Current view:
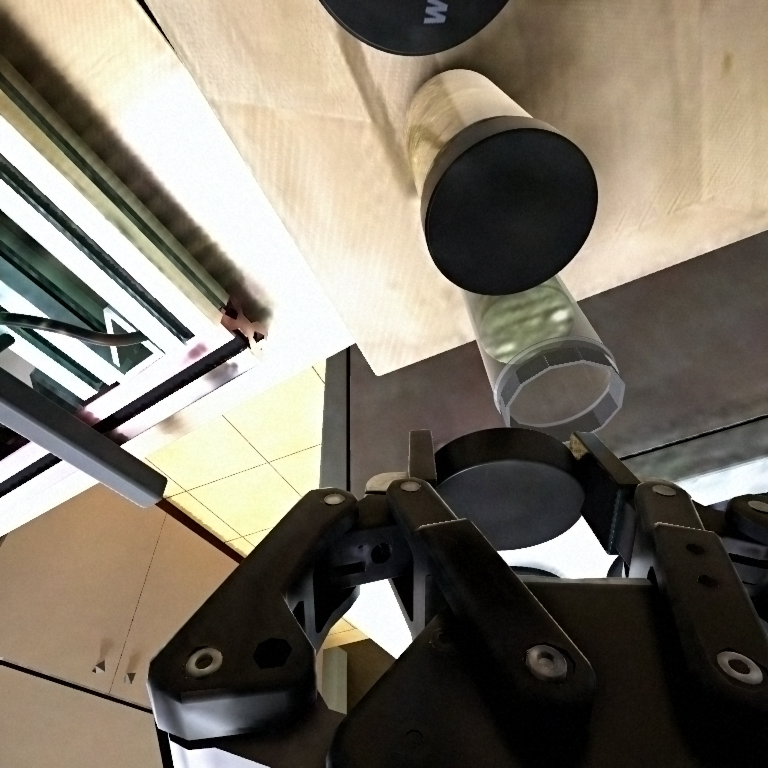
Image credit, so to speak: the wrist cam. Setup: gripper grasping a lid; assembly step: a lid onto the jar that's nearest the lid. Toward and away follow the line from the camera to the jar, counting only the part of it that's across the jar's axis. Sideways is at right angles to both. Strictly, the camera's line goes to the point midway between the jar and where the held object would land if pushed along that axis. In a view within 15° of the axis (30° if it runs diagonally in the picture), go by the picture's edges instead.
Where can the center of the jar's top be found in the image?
(564, 406)

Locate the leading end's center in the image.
(498, 478)

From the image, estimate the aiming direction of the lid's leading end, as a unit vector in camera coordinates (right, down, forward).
[0.04, -0.67, 0.74]

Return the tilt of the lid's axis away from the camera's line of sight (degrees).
53.5 degrees

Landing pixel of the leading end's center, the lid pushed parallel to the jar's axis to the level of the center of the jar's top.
(481, 420)

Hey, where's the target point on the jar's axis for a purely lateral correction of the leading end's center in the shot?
(591, 463)

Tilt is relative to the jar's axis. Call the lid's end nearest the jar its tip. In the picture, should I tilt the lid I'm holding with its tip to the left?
Yes

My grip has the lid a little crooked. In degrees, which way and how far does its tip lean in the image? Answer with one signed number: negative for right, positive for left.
-5.2°

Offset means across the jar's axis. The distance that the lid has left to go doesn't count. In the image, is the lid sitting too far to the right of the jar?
No
